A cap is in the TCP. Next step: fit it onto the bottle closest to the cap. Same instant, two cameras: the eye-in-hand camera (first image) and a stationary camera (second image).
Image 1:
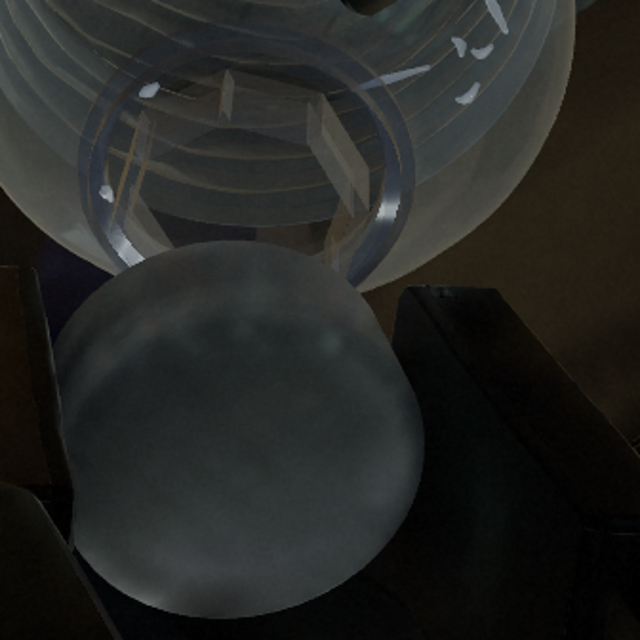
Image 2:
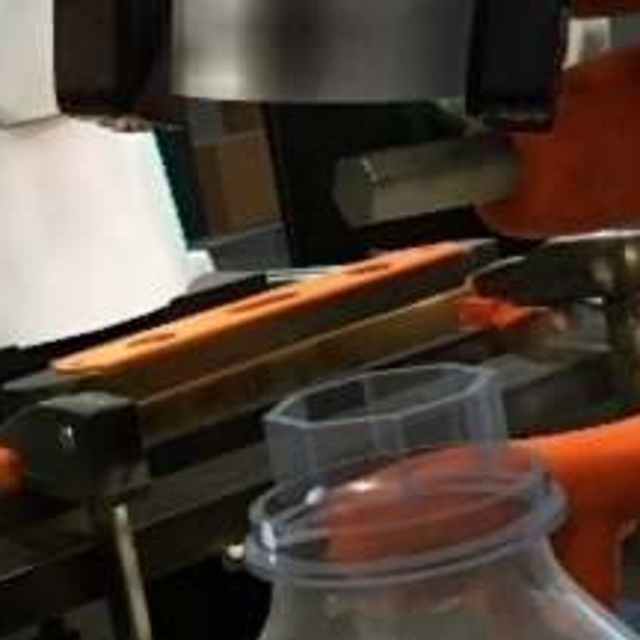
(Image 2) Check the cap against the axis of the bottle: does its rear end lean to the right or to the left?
Right
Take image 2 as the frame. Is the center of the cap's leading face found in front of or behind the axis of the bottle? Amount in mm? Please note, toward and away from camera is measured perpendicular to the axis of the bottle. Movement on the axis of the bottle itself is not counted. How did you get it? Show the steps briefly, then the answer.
Image 2: leading end at (319,91), bottle at (378,393)
Image 1: leading end at (213,395), bottle at (236,222)
Let g be the gap along the axis, d the offset away from image 2's camera, and s the offset to the right in image 2
s ≈ -0.4 mm
In image 2 it looks 27.2 mm out along the axis: 0.98 g + 0.21 d = 27.2
In image 1 it looks 13.0 mm out along the axis: 0.49 g - 0.87 d - 0.09 s = 13.0
Solving: g = 27.6 mm, d = 0.7 mm
=> Behind, 0.7 mm
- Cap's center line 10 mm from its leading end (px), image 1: (236,475)
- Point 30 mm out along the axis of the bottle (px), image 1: (218,419)
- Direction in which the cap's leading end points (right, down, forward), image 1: [0.00, -0.51, 0.86]
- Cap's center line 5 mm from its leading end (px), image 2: (321,33)
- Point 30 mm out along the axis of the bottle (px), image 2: (319,64)
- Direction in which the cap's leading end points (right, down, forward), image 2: [0.00, 0.95, 0.30]
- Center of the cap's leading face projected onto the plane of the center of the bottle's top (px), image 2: (373,393)
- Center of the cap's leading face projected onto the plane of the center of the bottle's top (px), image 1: (231,216)
